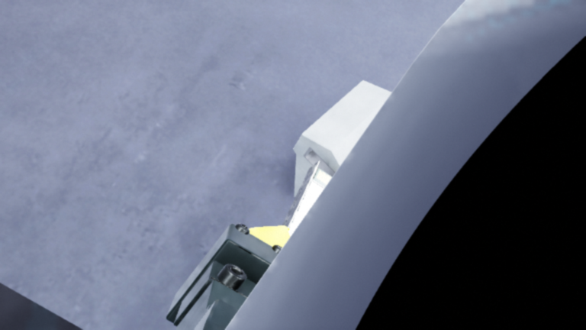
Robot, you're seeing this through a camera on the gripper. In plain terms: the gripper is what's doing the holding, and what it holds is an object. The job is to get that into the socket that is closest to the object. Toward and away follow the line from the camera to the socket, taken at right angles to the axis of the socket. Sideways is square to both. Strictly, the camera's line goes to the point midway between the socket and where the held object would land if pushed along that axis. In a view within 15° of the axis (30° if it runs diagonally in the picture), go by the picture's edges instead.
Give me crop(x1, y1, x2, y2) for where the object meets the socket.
crop(260, 120, 380, 240)
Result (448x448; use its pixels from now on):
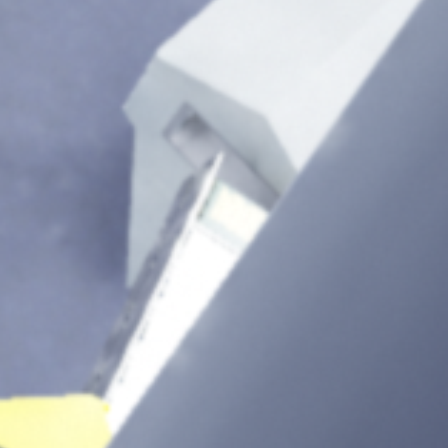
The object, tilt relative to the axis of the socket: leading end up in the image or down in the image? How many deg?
Up, 17.9°
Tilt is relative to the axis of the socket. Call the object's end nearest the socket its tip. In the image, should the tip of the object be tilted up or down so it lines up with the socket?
down
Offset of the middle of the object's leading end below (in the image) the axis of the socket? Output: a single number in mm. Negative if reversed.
4.4
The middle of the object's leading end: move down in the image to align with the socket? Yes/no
No
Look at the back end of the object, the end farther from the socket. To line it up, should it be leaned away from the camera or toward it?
Away
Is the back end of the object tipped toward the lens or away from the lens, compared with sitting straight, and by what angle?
Toward the lens, 10.2°
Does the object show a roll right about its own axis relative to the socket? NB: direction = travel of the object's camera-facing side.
Yes
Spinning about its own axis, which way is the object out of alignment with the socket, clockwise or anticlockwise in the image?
It's out clockwise.
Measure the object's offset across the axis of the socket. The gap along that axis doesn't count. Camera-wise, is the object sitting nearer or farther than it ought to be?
nearer
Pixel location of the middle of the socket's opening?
[223, 168]
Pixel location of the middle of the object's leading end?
[253, 193]
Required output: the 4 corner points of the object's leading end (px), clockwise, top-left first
[185, 174], [221, 144], [323, 213], [284, 240]
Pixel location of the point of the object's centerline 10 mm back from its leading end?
[221, 264]
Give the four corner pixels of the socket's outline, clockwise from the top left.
[189, 107], [282, 200], [256, 227], [167, 138]
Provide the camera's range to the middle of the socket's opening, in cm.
19.4 cm
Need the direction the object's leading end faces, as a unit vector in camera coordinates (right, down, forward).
[0.38, -0.75, 0.55]
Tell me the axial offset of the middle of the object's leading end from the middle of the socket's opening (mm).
3.3 mm
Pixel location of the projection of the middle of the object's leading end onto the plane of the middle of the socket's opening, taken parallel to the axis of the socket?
[272, 175]
